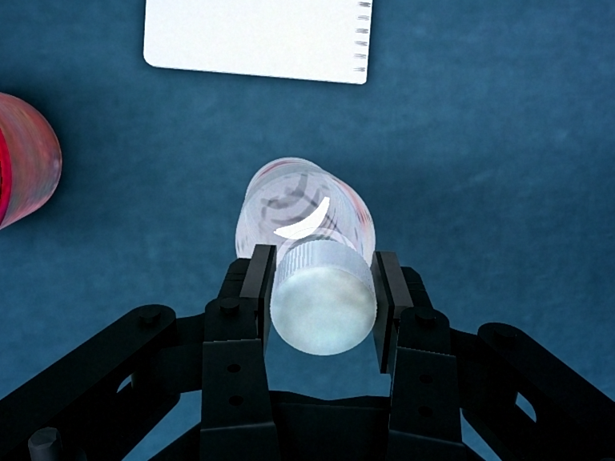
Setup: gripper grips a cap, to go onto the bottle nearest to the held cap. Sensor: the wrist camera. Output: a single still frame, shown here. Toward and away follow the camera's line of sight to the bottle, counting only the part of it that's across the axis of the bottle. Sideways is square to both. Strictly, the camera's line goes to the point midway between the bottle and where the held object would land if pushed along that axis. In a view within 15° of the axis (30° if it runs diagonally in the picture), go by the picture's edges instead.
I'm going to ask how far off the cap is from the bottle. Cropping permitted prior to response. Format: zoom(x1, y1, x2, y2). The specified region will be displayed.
zoom(200, 160, 400, 360)
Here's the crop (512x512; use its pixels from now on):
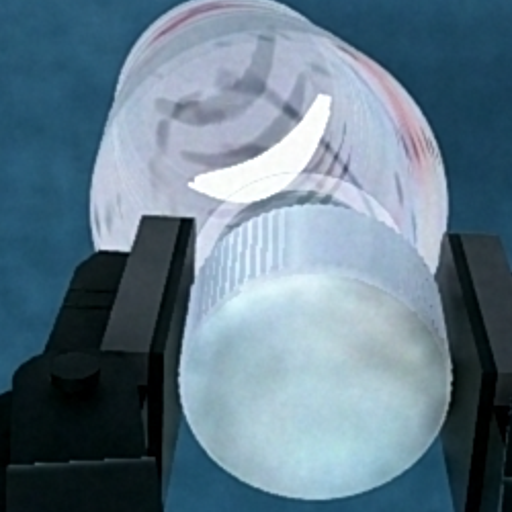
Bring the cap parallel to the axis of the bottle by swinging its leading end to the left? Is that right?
Yes
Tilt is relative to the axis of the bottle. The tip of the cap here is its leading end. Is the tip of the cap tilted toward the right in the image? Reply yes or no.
yes
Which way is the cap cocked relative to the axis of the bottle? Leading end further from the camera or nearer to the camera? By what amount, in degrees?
Nearer, 10 deg
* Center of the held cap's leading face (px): [314, 317]
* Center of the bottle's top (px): [299, 285]
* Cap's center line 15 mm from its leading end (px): [315, 379]
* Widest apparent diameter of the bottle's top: 229 px
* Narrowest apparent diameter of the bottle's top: 217 px
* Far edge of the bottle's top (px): [339, 386]
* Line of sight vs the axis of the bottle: 16 deg
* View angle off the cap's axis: 29 deg
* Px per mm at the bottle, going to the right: 7.1
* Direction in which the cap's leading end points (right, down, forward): [0.02, -0.40, 0.92]
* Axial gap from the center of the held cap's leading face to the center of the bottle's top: 15.3 mm
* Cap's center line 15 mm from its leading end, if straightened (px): [328, 354]
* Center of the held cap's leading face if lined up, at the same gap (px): [311, 316]
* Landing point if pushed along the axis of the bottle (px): [302, 286]
